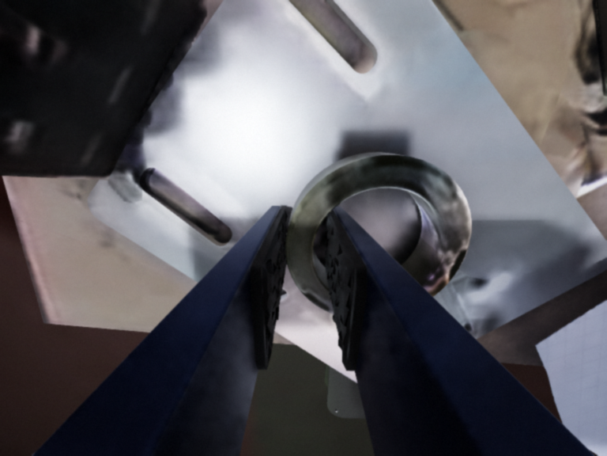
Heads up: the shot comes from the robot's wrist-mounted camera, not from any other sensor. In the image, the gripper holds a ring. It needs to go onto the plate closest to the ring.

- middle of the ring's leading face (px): [365, 235]
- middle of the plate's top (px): [354, 228]
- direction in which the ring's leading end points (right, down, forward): [0.00, -0.39, 0.92]
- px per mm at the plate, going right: 2.2
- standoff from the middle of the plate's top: 5.3 mm
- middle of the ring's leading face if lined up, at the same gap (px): [357, 231]
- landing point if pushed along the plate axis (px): [362, 231]
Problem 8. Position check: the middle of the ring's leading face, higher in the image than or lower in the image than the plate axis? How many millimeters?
1.5 mm lower
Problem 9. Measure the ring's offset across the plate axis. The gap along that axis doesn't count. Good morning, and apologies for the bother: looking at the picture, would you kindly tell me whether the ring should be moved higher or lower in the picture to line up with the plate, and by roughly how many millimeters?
Higher, by 1.5 mm
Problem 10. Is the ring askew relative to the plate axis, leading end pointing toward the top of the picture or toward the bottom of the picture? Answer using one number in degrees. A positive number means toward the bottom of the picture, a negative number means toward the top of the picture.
-6
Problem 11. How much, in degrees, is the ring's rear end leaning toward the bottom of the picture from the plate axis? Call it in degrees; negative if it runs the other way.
6
